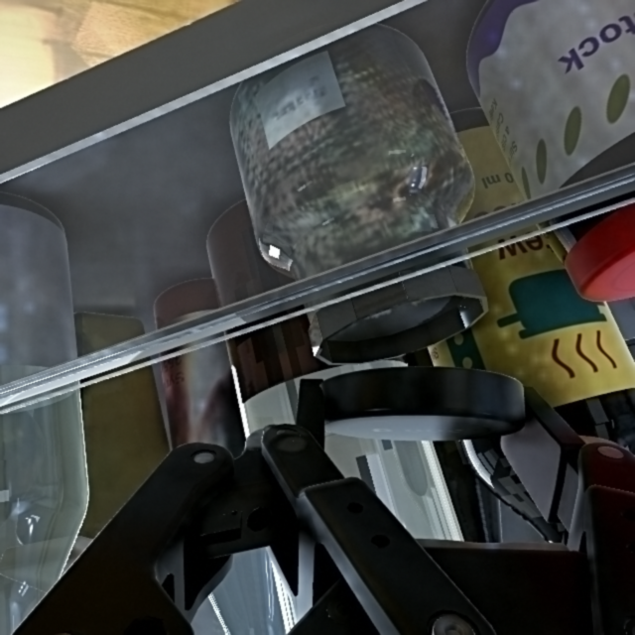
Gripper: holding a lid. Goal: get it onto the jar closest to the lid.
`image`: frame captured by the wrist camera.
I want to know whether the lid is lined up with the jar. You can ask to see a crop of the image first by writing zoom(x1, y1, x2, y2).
zoom(190, 220, 580, 610)
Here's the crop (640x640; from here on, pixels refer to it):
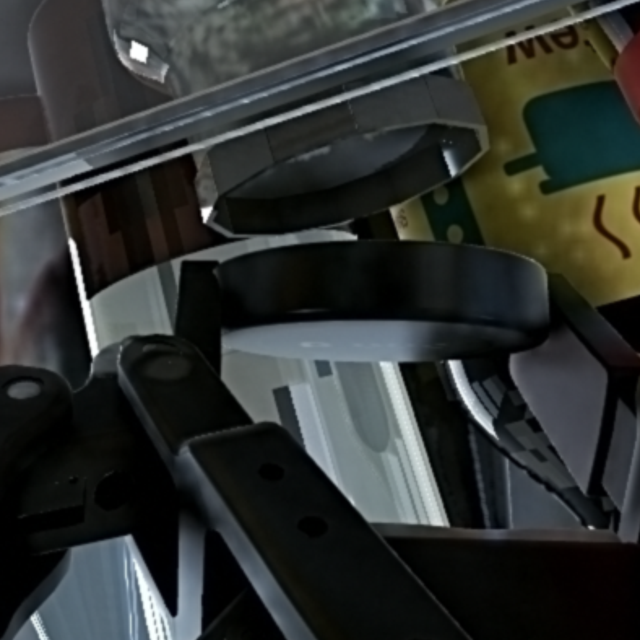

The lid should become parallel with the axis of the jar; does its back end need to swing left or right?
Right

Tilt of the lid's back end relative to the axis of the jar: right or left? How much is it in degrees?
Left, 15 deg

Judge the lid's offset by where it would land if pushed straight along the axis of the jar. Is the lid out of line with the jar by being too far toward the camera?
No

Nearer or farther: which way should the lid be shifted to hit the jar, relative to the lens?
Nearer
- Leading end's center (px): (372, 277)
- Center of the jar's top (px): (347, 187)
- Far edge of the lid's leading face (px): (380, 305)
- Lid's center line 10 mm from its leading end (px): (374, 333)
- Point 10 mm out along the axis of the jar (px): (363, 240)
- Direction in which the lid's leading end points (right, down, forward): [0.03, -0.95, 0.32]
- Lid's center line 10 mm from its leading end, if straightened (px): (389, 331)
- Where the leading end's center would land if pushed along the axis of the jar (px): (348, 199)
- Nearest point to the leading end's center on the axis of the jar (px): (372, 268)
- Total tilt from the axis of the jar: 15 deg
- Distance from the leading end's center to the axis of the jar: 7.9 mm
